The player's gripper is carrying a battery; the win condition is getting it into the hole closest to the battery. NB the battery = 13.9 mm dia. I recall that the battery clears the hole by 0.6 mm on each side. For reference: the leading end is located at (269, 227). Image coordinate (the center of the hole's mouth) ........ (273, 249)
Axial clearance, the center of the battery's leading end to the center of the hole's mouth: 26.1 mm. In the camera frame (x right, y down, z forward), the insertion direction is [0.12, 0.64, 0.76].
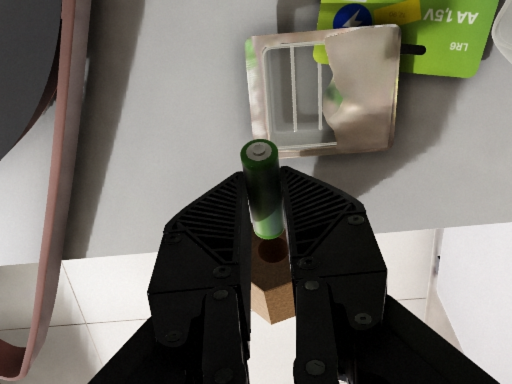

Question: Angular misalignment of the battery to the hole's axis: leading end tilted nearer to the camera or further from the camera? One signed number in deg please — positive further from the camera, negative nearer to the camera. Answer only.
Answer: 1.6
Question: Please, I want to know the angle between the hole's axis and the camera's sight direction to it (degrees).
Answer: 33.5°
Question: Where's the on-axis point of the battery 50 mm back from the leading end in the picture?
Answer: (258, 149)
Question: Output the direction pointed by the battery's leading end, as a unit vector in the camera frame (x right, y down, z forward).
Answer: [0.10, 0.62, 0.78]
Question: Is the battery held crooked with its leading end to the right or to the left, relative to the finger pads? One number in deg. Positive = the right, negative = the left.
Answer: 0.4
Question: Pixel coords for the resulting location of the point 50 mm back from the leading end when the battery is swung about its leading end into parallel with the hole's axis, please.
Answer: (255, 147)
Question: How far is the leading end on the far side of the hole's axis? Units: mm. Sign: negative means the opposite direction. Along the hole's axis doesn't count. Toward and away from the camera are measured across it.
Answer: -5.3
